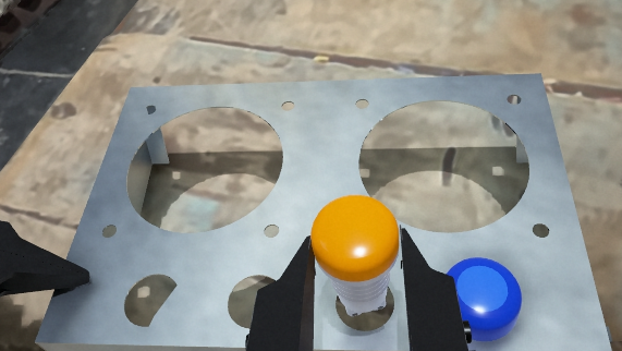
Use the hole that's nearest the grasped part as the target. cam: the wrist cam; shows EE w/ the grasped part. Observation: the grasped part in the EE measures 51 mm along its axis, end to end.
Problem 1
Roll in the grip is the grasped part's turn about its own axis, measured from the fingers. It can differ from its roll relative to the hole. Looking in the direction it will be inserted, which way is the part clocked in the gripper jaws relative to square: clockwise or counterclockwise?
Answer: Counterclockwise
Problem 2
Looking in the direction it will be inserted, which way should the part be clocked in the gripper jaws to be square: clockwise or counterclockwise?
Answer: Clockwise
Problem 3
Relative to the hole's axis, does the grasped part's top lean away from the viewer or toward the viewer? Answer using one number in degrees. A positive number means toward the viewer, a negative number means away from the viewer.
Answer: 0
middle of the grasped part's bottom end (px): (363, 299)
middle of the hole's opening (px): (364, 302)
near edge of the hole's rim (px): (368, 331)
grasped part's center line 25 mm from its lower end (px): (359, 266)
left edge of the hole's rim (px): (335, 305)
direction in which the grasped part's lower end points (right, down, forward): [0.12, 0.66, 0.74]
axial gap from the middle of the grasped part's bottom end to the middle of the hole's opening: 2.6 mm
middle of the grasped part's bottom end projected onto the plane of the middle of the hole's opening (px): (364, 303)
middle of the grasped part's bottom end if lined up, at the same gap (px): (364, 299)
